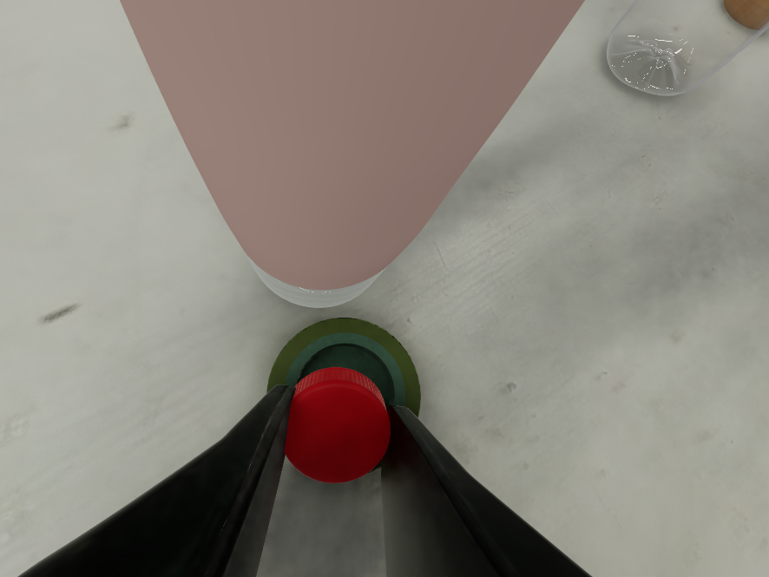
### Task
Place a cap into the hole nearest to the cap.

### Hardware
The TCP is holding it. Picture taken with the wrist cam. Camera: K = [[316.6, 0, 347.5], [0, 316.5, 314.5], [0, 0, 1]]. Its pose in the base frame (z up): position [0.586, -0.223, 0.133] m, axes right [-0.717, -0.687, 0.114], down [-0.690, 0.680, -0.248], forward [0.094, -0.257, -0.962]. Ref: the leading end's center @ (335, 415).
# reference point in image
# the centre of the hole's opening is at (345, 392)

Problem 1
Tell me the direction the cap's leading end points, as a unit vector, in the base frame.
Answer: [0.23, -0.33, -0.92]
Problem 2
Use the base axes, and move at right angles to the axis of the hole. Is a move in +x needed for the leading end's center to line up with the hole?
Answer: yes
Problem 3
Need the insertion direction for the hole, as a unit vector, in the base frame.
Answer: [0.00, 0.00, -1.00]
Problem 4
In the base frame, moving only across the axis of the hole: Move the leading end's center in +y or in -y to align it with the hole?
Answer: -y
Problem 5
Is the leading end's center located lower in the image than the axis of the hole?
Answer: yes
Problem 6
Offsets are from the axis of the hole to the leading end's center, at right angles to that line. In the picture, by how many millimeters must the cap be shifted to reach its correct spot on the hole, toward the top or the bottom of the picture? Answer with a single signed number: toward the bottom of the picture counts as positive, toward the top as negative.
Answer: -7 mm
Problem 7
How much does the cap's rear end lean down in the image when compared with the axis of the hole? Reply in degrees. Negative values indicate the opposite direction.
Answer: 23.3
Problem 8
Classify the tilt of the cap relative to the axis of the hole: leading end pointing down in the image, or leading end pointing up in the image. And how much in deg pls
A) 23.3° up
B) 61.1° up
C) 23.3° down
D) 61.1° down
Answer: A
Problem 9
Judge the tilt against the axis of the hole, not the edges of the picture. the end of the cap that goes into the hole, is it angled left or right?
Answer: right
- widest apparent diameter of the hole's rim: 103 px
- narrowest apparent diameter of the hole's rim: 99 px
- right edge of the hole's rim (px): (394, 392)
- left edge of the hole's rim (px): (295, 392)
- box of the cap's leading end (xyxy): [284, 367, 385, 461]
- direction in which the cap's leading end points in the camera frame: [-0.04, -0.15, 0.99]
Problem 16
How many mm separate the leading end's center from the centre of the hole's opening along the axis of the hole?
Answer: Can't tell exactly when looking along the axis: probably 7 to 19 mm. A side view would help.
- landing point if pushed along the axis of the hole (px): (333, 414)
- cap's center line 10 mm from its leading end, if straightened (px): (338, 417)
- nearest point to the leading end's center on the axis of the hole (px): (349, 392)
